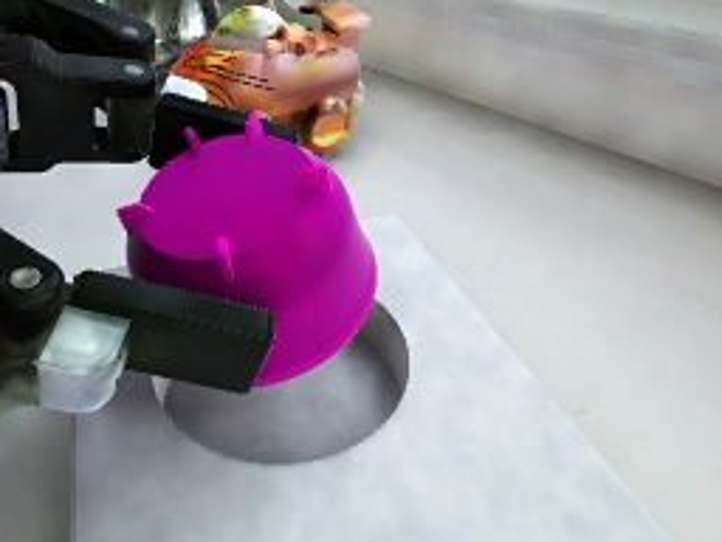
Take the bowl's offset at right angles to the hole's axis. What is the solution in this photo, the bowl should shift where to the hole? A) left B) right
B
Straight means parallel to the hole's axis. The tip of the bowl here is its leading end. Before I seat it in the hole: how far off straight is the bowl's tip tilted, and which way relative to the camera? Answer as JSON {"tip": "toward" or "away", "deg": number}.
{"tip": "away", "deg": 10}
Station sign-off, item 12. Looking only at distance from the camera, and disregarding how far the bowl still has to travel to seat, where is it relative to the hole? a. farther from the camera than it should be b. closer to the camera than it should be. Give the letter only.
a
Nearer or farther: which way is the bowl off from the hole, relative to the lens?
Farther
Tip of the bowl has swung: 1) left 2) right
2
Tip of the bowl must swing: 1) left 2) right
1
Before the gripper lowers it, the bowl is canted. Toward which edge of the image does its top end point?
Left
